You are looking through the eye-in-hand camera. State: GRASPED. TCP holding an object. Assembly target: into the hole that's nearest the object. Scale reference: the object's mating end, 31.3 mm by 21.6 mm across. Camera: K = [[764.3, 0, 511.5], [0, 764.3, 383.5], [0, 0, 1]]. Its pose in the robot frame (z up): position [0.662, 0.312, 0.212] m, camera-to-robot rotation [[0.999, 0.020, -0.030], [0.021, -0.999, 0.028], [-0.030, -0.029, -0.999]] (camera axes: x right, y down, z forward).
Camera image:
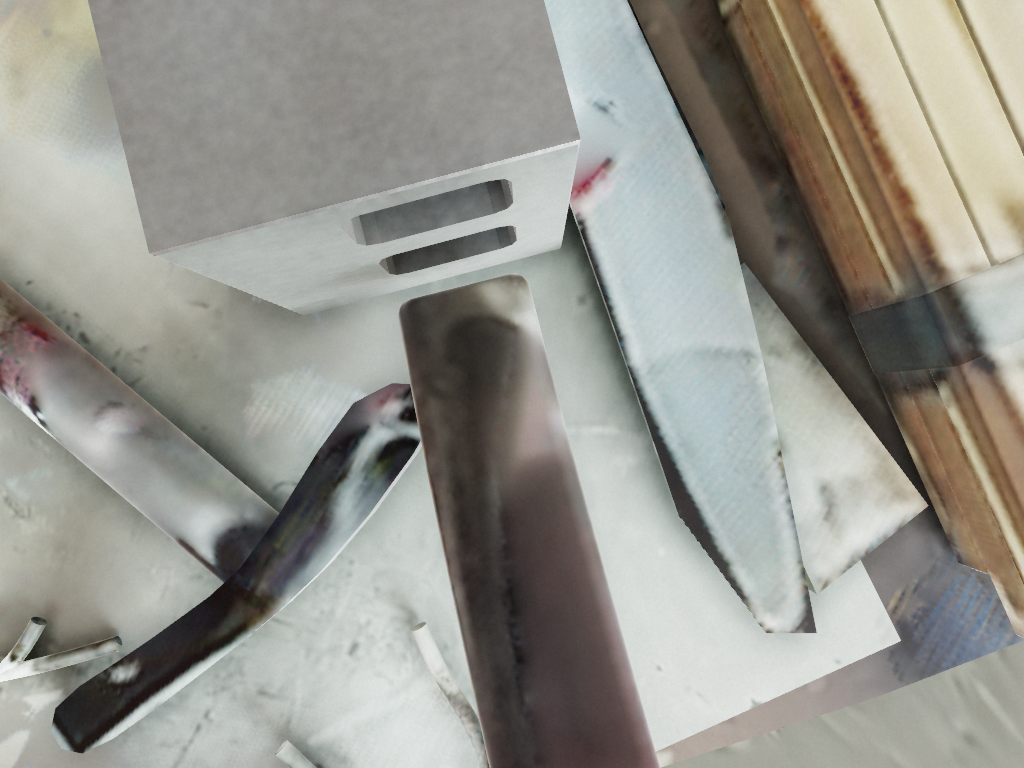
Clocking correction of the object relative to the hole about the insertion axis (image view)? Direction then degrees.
CCW 3 deg

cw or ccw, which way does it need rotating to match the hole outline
ccw

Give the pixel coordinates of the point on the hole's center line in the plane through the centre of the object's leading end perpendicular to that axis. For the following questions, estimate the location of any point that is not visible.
[463, 303]

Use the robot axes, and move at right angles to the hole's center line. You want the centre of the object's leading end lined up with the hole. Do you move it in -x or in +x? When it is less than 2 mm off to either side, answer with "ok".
ok

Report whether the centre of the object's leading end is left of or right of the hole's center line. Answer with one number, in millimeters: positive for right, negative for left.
0.2

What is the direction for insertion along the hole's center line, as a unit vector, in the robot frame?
[-0.27, 0.96, 0.00]

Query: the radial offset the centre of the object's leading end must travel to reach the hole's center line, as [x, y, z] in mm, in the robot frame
[-0.3, -0.1, -2.1]

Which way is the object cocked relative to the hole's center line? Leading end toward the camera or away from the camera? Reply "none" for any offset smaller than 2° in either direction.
Away

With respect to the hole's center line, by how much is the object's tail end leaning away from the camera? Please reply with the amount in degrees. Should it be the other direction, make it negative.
-17

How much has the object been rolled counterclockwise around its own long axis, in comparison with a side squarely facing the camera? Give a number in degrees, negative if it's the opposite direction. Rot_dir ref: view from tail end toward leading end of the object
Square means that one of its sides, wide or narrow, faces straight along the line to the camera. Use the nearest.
0

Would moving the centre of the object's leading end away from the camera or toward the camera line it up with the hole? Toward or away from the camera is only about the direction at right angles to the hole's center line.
Away

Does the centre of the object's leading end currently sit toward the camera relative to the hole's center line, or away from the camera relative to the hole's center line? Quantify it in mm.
Toward, 2.1 mm

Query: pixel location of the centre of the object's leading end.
[464, 302]

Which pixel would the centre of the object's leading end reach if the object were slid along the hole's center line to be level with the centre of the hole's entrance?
[450, 249]

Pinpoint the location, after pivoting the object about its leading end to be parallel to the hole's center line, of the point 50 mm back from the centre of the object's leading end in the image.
[517, 509]

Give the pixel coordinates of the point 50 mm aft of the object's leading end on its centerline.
[515, 508]

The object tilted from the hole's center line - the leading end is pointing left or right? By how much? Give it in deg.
0°

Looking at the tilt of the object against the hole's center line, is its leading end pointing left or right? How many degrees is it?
0°

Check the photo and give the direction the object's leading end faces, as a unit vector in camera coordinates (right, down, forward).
[-0.24, -0.91, 0.33]

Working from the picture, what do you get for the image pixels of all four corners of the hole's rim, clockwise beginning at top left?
[374, 259], [515, 222], [517, 244], [392, 277]

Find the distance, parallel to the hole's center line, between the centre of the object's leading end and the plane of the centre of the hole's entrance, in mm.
12.9 mm

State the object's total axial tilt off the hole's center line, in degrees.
17°
